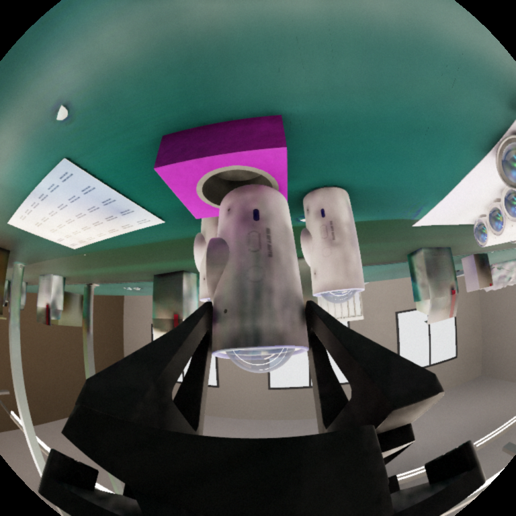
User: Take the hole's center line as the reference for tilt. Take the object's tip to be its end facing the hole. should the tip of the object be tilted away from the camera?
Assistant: no

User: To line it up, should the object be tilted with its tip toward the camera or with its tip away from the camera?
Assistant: Tilt it 16° with its tip toward the camera.

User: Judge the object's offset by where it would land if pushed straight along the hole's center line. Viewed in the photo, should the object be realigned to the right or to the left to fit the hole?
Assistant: Left

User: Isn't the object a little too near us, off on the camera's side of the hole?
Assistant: No

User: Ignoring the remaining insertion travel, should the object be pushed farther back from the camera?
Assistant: No.
